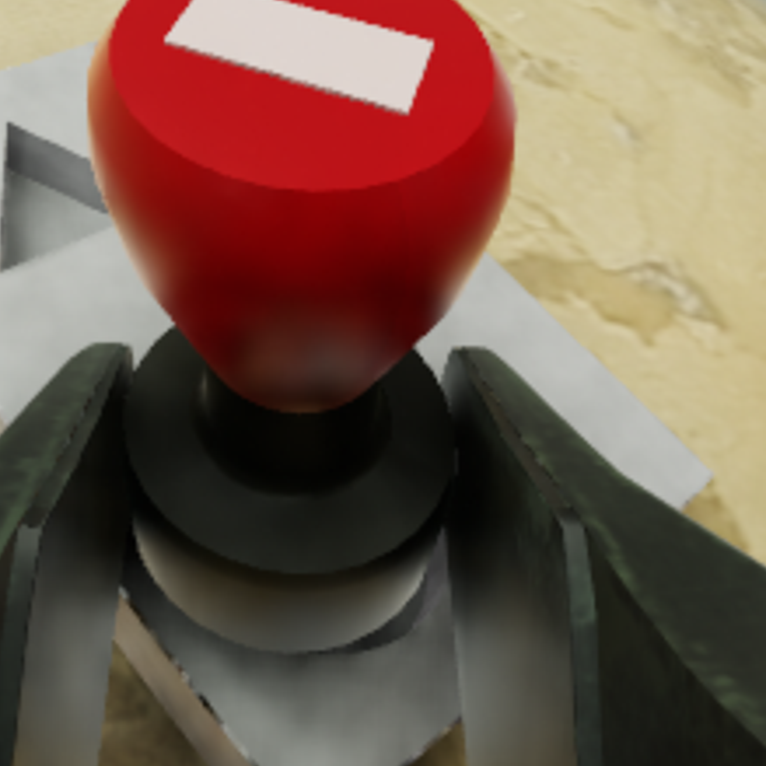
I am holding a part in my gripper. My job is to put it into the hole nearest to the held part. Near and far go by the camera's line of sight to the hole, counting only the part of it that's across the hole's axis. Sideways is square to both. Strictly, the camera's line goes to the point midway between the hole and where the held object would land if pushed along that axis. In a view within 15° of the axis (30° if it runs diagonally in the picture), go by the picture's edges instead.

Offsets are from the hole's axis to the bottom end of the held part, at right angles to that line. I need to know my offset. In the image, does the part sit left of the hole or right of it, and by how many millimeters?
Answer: Left of it, 3.6 mm
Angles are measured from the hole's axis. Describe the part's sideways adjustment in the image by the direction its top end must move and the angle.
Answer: Right, 11.4°
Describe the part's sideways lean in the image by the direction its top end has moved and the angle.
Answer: Left, 11.4°
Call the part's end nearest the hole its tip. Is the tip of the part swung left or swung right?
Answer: It's swung right.
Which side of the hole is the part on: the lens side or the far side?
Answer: the lens side
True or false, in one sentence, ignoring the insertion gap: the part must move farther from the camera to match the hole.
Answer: True, it must move farther from the camera.
